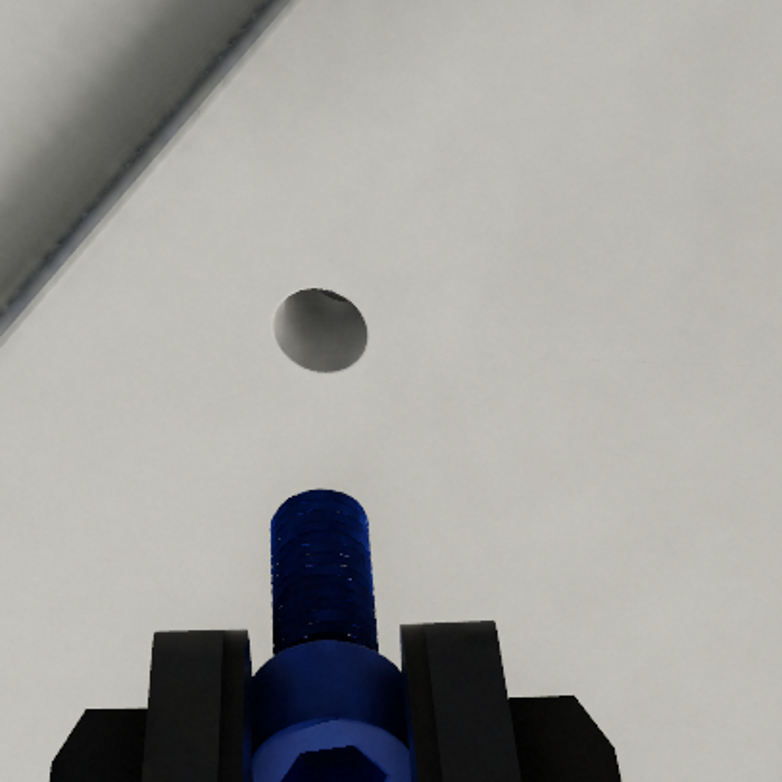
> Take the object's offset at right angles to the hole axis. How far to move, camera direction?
2 mm away from the camera.
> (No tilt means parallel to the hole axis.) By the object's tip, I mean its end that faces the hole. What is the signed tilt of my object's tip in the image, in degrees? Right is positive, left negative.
-14°
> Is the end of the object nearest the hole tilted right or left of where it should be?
left
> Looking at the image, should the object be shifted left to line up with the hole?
Yes
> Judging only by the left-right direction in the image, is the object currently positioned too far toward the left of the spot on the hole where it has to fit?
No
